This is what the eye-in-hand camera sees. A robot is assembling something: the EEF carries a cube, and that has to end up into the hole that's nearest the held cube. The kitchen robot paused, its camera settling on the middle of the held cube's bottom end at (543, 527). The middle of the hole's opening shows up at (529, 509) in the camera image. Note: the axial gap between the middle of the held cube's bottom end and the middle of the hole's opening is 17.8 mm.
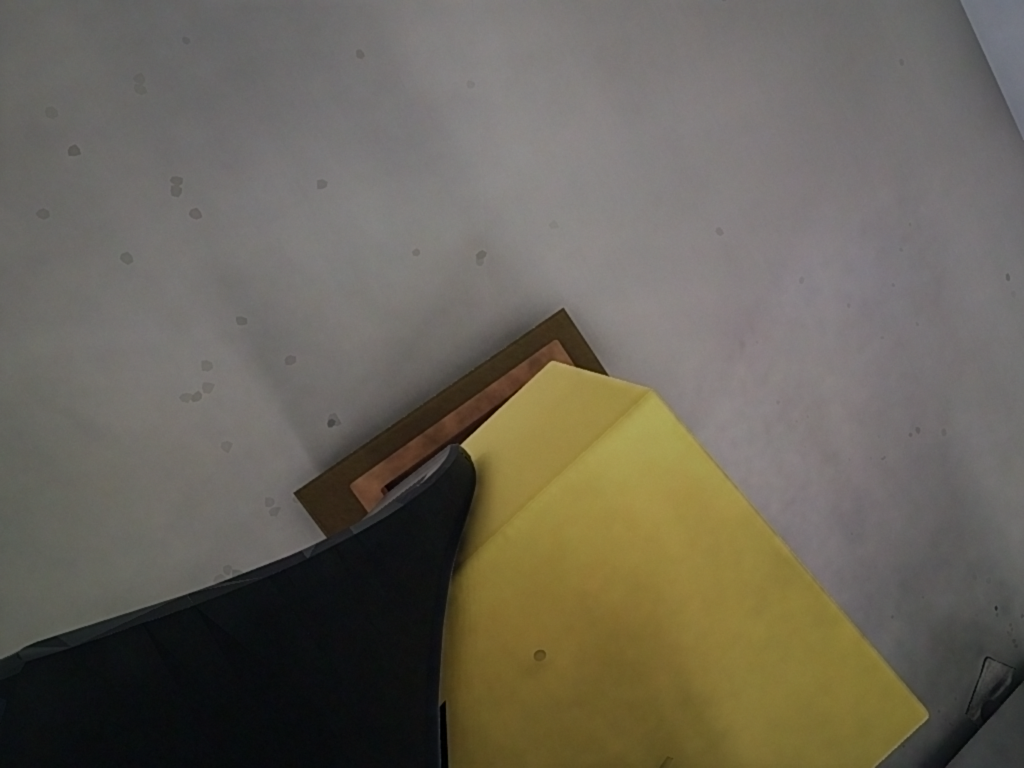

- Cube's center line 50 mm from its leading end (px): (604, 680)
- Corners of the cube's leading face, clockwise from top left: (370, 526), (552, 359), (703, 528), (535, 682)
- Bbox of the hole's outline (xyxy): [379, 364, 661, 662]
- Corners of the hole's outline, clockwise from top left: (379, 489), (552, 364), (661, 526), (505, 662)
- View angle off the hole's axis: 19°
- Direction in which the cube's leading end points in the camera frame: [-0.10, -0.11, 0.99]
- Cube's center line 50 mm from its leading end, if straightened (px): (642, 619)
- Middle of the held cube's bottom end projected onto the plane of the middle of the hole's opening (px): (526, 511)
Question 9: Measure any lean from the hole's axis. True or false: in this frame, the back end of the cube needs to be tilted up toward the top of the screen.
True
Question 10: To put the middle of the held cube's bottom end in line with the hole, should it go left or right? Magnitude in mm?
Right, 1 mm
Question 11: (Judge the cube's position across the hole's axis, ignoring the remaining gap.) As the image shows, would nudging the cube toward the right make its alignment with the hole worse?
No
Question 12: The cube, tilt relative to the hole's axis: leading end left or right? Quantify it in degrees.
Right, 6°
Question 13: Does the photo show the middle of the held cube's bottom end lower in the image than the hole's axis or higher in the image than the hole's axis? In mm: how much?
Lower, 1 mm
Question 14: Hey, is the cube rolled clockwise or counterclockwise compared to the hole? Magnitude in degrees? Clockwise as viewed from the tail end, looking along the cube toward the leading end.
Counterclockwise, 8°
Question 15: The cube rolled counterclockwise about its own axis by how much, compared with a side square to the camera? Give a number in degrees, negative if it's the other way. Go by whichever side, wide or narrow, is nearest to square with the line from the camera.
21
